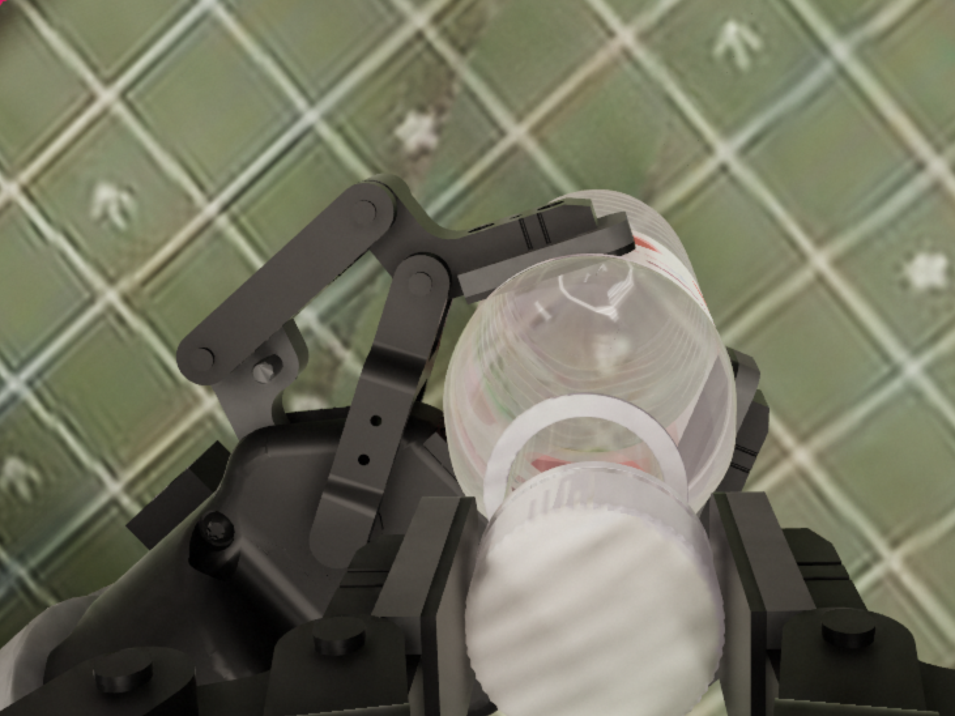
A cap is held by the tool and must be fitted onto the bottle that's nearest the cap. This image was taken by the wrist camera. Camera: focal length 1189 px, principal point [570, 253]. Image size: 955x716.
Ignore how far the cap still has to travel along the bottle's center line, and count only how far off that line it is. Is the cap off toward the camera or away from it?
toward

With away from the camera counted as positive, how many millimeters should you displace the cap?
2.5 mm

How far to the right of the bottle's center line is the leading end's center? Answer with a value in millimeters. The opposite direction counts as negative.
+1.7

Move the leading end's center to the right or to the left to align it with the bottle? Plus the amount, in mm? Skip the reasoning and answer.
Left, 1.7 mm

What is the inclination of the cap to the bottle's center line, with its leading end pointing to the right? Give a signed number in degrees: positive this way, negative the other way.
-0.2

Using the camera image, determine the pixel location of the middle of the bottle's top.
[585, 493]

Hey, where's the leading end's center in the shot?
[594, 575]

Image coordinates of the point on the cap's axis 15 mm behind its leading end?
[594, 629]

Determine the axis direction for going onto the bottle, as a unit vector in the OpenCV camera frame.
[0.03, -0.15, 0.99]

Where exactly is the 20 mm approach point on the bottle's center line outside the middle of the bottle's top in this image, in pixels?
[583, 541]

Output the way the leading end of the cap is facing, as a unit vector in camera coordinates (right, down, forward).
[0.02, -0.15, 0.99]

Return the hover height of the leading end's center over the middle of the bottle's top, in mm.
37.2 mm

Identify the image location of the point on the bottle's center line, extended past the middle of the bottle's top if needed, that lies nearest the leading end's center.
[581, 593]

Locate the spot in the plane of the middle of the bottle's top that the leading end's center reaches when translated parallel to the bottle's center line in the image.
[596, 479]

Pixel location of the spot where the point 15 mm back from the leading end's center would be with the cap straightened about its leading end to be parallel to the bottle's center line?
[593, 628]
